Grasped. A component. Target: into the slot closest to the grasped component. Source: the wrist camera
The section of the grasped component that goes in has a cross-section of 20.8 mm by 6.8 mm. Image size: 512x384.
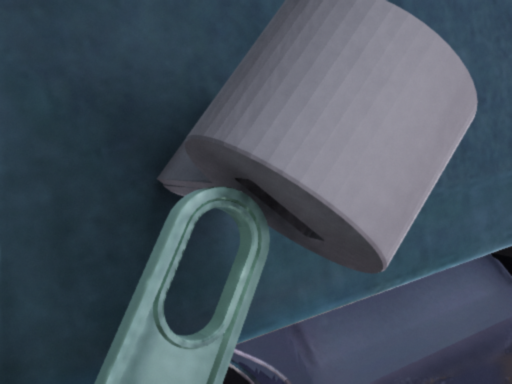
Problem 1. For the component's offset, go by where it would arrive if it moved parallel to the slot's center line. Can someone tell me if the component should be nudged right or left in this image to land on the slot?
It should be nudged right.
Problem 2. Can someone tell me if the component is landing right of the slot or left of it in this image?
It's landing left of it.
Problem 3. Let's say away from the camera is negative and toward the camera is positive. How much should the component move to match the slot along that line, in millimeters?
-6 mm
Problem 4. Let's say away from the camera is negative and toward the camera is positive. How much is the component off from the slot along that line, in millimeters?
+6 mm
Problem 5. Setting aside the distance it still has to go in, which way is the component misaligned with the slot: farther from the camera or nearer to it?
Nearer
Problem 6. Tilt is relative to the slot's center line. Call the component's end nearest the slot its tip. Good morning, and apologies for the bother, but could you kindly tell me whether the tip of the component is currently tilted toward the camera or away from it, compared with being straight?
Away
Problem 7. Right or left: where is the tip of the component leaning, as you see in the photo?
left
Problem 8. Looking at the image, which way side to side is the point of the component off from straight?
Left
